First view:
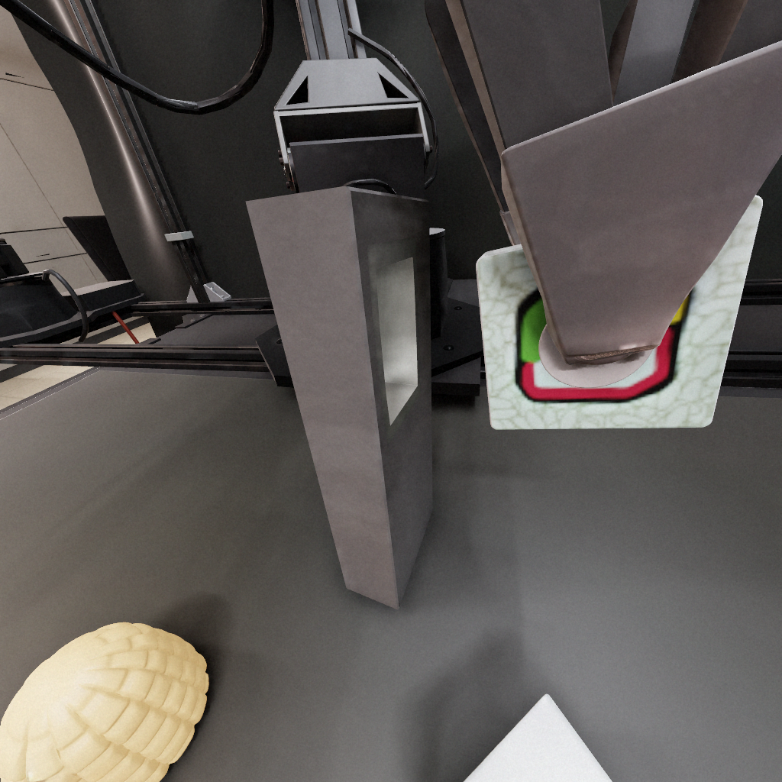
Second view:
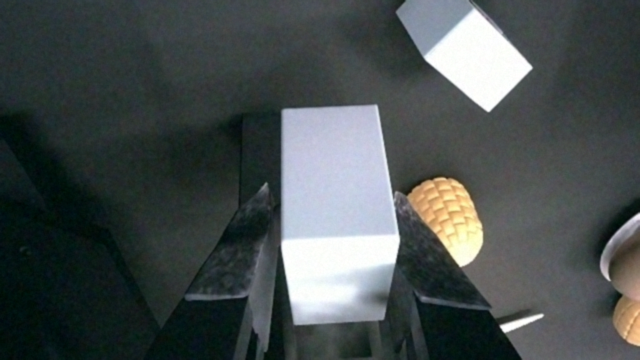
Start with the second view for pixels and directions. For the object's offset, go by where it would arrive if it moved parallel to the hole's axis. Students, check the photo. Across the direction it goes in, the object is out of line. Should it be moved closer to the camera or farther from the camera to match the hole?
Farther

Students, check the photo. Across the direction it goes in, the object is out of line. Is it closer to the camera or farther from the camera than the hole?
Closer

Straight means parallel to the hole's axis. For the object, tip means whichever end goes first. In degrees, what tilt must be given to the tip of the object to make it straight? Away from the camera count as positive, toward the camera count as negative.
-10°

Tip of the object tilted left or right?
Right

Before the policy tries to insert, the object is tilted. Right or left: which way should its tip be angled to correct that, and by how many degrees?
Left, 3 degrees

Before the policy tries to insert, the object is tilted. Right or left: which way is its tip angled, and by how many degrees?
Right, 3 degrees

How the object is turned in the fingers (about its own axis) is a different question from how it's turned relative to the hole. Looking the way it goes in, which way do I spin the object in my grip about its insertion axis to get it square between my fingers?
Clockwise

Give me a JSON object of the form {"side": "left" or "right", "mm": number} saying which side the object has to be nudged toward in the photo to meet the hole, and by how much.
{"side": "right", "mm": 0.8}

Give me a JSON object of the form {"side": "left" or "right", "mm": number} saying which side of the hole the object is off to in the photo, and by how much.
{"side": "left", "mm": 0.8}

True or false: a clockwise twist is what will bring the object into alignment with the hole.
False

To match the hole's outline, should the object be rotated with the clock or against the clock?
against
